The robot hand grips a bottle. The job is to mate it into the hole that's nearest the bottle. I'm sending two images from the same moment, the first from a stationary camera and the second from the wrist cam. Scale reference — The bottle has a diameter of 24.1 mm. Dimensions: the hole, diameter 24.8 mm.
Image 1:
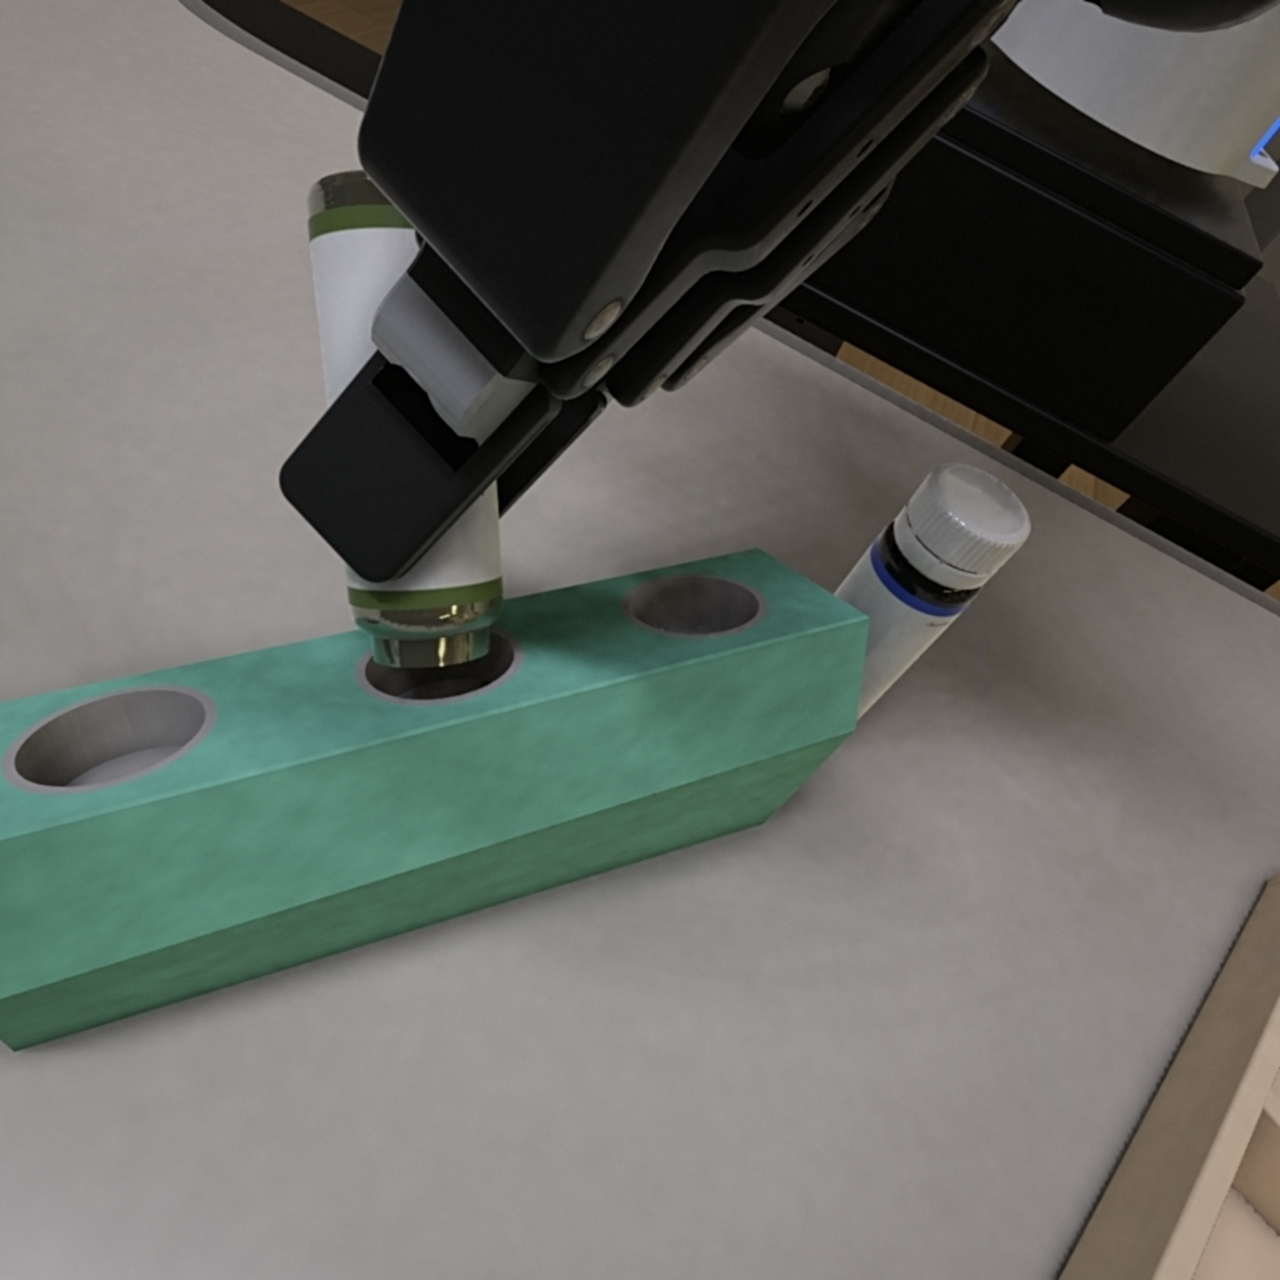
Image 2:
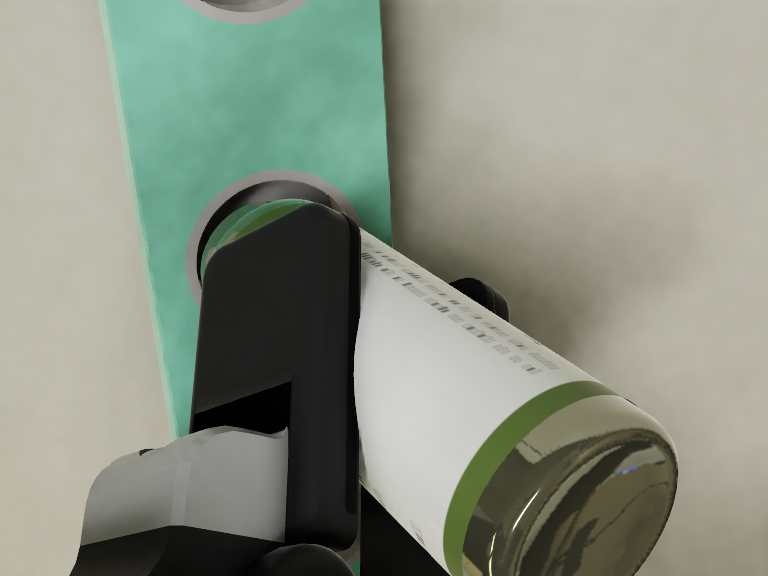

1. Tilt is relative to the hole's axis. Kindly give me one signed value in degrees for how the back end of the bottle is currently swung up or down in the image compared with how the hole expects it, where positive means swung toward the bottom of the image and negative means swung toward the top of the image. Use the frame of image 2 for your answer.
+5°

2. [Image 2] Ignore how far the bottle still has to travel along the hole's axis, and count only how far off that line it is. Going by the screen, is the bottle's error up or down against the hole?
The error is up on the screen.

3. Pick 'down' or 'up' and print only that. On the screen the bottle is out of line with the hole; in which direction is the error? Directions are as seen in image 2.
up

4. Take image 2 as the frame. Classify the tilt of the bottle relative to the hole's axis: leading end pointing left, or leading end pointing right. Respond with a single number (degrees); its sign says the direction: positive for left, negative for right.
15

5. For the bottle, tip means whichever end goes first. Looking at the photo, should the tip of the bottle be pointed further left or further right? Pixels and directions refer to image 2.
It should be pointed further right.

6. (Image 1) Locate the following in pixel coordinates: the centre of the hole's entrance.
(440,660)

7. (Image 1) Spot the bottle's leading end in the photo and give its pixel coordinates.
(432,653)

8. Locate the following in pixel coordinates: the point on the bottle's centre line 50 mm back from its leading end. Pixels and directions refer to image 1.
(404,328)

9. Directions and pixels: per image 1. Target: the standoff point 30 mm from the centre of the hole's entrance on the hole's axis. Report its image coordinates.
(415,489)

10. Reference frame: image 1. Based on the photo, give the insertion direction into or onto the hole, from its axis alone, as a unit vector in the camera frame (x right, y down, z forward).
[0.01, 0.88, 0.47]

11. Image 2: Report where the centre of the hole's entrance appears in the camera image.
(278,259)

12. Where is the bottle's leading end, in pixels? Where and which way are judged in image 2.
(258,260)

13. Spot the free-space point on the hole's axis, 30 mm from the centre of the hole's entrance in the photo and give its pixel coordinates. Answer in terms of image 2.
(332,339)

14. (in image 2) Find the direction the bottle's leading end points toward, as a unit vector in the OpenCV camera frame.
[-0.55, -0.39, 0.74]

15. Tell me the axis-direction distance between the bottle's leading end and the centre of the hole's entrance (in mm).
3.7 mm

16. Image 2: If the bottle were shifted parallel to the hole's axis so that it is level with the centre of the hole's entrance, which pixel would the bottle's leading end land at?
(253,252)

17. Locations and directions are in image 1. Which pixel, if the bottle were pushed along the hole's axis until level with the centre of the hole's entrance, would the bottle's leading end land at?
(435,672)

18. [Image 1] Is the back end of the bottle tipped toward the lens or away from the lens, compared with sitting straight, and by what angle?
Away from the lens, 15°
